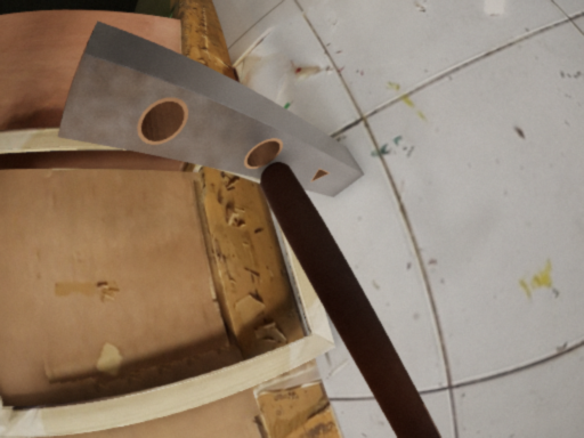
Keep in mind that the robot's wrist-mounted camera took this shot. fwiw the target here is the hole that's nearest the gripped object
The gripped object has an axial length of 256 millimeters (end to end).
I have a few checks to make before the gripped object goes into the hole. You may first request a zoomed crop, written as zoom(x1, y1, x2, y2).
zoom(200, 90, 410, 300)
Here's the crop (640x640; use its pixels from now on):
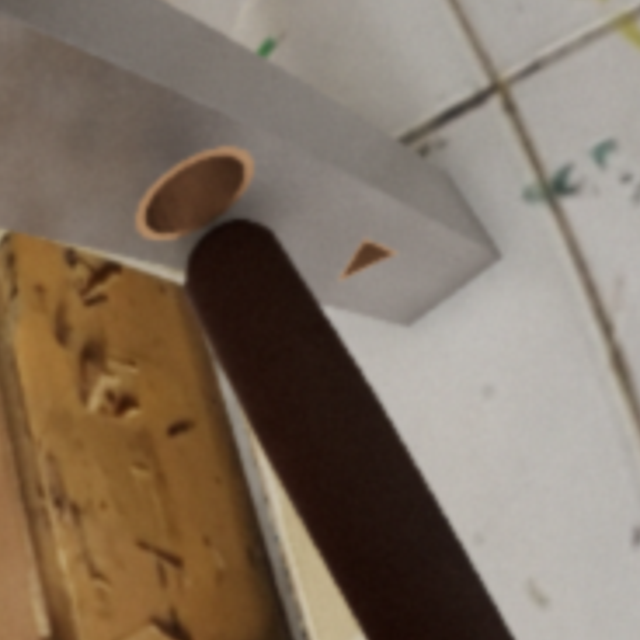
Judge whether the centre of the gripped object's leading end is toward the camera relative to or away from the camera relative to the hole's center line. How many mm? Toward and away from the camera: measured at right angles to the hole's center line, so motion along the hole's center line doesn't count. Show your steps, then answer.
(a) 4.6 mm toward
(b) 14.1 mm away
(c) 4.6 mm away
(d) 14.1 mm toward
Leading end at (222, 252), hole at (194, 195)
Gap along the axis ≈ 7.5 mm
Pushed straight in, it lands at (210, 227)
Its miss has a component of 35.7 px away from the camera
Scale that way ≈ 2.53 px/mm
Offset = 35.7 / 2.53 = 14.1 mm
Answer: b
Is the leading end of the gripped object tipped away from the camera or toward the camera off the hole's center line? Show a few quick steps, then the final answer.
If it were straight, the gripped object would be seen about 59° from end-on
It's seen about 46° from end-on
Its back end leans 59 - 46 = 13° toward the camera, so its leading end points away from the camera
Answer: away
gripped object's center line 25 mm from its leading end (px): (266, 330)
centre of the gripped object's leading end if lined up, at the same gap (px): (207, 221)
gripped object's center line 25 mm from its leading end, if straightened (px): (266, 344)
